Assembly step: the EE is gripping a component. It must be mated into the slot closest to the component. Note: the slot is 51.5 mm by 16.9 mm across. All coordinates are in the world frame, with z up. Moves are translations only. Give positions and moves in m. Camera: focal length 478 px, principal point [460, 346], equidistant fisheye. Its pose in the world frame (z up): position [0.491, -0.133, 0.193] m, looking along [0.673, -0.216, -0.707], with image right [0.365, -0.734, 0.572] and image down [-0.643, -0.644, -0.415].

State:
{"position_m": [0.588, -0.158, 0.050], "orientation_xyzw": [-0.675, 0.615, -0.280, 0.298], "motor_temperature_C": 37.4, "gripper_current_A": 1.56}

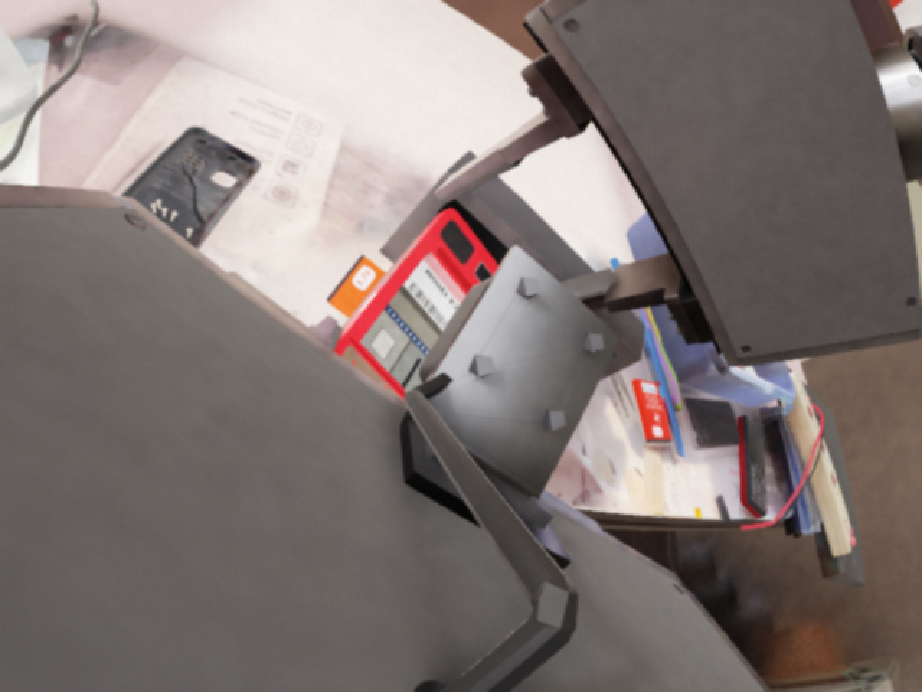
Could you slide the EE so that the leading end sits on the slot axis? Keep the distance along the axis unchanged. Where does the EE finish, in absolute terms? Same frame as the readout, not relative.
[0.588, -0.160, 0.055]
